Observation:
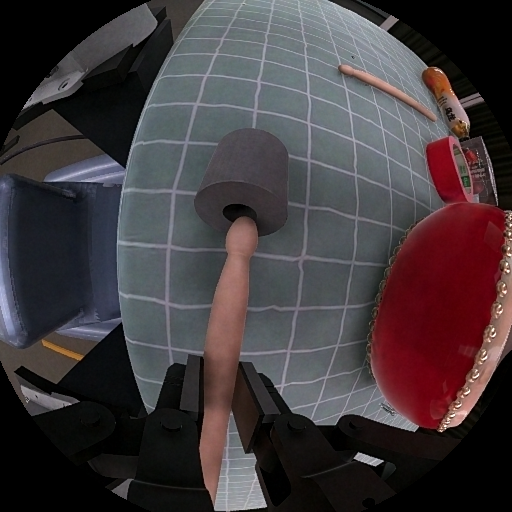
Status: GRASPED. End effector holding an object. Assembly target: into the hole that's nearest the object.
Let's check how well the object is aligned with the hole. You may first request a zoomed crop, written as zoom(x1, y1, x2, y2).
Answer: zoom(130, 200, 310, 380)
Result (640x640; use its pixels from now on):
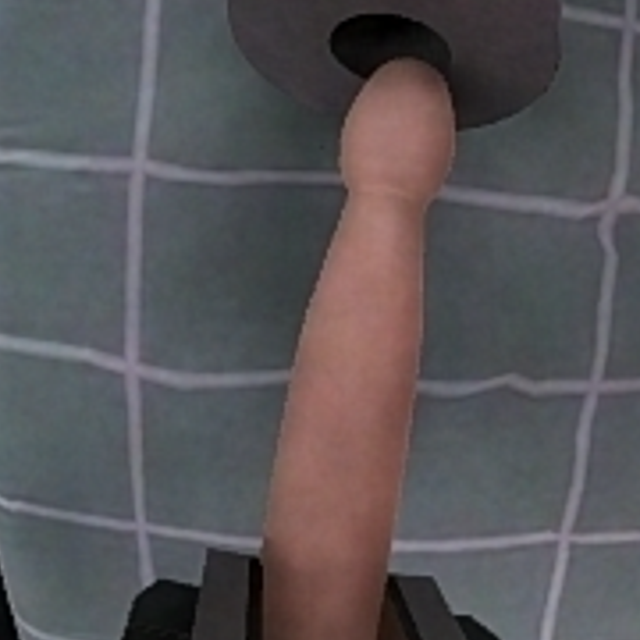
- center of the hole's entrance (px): [389, 51]
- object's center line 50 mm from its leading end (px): [340, 455]
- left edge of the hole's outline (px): [328, 41]
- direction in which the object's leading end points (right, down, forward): [0.16, -0.95, 0.26]
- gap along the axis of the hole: 1.2 mm
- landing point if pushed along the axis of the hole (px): [415, 56]
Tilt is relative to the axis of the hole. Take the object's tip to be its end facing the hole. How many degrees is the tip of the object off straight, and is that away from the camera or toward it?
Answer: 8°, toward the camera
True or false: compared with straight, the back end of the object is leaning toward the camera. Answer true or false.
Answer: false
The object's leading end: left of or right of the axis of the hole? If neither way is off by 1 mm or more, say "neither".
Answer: right
